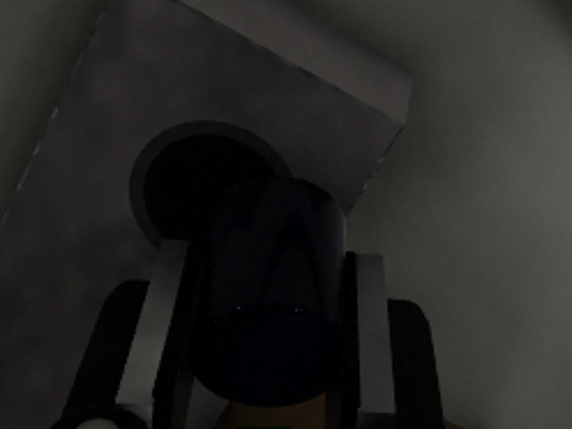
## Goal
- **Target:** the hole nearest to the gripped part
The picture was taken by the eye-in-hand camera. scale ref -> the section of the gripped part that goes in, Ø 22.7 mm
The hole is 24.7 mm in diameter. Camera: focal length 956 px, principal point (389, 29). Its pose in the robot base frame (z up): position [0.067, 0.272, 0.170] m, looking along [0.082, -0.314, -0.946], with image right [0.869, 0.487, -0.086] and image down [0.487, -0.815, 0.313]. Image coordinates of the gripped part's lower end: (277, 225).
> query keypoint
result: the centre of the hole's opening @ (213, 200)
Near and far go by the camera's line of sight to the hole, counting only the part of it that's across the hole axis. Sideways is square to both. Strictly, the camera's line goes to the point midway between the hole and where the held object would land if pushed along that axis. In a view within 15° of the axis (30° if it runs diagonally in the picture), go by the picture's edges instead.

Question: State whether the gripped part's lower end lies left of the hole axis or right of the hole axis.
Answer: Right

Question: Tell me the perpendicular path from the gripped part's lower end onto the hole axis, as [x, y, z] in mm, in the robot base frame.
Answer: [-11.0, -5.7, 0.0]

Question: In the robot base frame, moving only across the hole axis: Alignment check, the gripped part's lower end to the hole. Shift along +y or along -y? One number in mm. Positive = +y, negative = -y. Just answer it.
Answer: -5.7

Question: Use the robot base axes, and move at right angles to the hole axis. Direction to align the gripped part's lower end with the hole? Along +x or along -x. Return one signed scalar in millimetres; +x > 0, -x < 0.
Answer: -11.0

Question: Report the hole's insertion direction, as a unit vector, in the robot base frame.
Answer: [0.00, 0.00, -1.00]

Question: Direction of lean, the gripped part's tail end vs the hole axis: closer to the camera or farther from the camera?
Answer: Farther

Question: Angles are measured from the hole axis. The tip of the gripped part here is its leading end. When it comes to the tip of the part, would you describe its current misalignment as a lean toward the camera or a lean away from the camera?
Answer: Toward

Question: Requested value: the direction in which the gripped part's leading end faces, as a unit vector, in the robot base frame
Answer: [-0.25, 0.17, -0.95]
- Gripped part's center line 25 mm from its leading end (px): (269, 352)
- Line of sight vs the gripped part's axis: 45 deg
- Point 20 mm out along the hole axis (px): (179, 263)
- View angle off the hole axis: 32 deg
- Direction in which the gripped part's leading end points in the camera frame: [-0.05, -0.56, 0.83]
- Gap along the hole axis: 6.7 mm
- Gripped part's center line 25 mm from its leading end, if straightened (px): (241, 315)
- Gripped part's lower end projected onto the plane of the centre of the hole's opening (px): (285, 205)
